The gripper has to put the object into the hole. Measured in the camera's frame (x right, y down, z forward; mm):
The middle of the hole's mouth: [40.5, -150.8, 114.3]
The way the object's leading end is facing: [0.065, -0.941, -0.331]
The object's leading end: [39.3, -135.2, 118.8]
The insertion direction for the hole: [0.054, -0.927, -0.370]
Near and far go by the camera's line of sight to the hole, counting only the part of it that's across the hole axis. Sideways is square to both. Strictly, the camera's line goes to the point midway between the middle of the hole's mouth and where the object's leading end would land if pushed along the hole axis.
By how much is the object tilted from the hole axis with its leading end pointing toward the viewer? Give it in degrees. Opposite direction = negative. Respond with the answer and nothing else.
-2
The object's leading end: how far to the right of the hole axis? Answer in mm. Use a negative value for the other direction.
0
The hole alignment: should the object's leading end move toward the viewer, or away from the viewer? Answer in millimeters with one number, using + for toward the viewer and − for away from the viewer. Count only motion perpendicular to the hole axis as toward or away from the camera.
-2
